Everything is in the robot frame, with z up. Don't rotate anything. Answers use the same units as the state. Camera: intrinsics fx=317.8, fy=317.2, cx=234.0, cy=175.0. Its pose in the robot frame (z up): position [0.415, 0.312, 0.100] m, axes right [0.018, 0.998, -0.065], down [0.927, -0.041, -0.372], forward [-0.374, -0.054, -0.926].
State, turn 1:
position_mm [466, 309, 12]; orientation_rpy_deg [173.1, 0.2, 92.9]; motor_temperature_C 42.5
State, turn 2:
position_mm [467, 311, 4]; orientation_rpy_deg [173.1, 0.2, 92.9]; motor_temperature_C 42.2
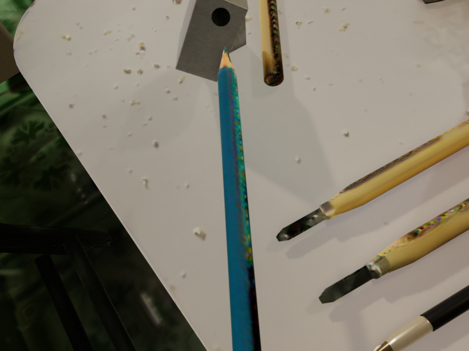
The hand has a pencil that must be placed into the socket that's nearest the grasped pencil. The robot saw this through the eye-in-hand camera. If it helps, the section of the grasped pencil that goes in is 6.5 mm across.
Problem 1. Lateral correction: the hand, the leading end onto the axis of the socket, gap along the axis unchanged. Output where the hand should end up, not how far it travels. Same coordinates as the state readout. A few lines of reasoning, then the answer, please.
Now at [467, 311, 4]
Move by [1, -1, -3]
x: 467 + 1 = 468
y: 311 - 1 = 310
z: 4 - 3 = 1
So: [468, 310, 1]
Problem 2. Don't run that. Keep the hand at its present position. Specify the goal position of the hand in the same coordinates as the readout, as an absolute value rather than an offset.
[467, 311, 4]
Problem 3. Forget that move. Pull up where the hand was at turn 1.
[466, 309, 12]
